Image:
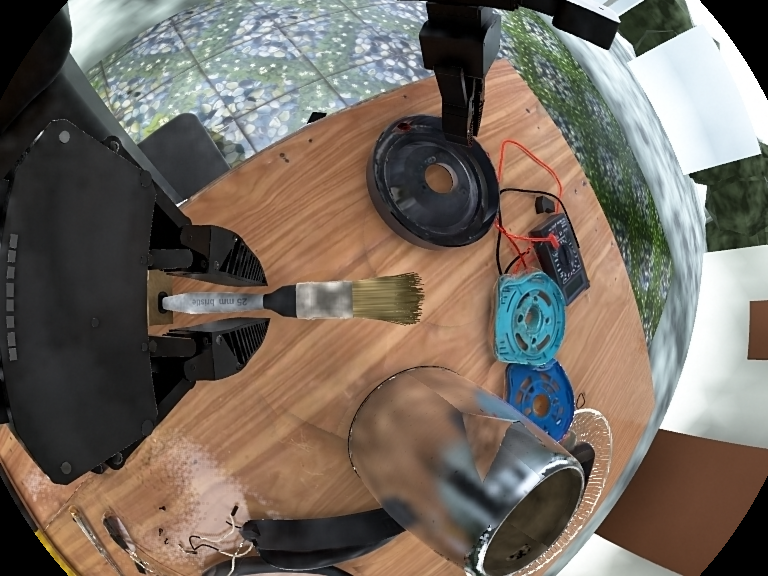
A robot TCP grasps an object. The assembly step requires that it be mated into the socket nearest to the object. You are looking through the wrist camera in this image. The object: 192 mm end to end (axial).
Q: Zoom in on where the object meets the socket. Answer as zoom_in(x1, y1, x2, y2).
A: zoom_in(140, 240, 240, 340)
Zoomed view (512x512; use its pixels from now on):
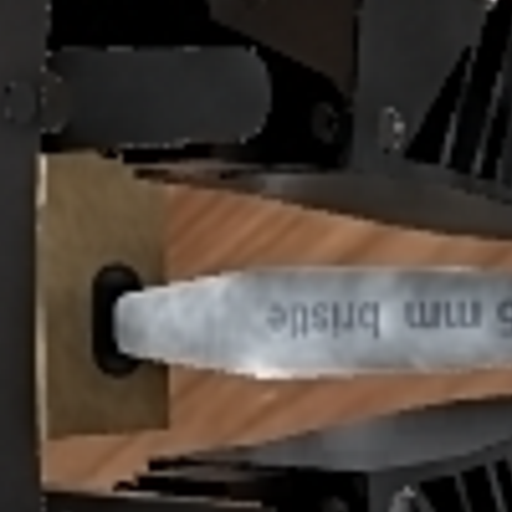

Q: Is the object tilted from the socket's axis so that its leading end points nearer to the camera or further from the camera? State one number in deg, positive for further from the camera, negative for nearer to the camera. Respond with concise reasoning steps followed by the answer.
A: If it were straight, the object would be seen about 36° from end-on
It's seen about 42° from end-on
Its tail end leans 42 - 36 = 6° further from the camera, so its leading end points nearer to the camera
So: -6

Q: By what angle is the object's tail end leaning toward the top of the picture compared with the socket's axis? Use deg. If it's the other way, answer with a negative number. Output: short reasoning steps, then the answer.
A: Leading end at (129, 324)
50 mm back along its center line: (367, 320)
If it were straight, that would be at (340, 317)
The difference has a component of 4.3 px toward the bottom of the picture
At about 7.57 px/mm, that's 4.3 / 7.57 = 0.6 mm
Its tail end leans asin(0.6 / 50) = 1° that way, so its leading end points toward the top of the picture
So: -1
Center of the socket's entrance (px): (117, 320)
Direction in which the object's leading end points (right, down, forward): [-1.00, 0.03, 0.09]
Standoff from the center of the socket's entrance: 3.1 mm
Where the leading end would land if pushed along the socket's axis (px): (118, 324)
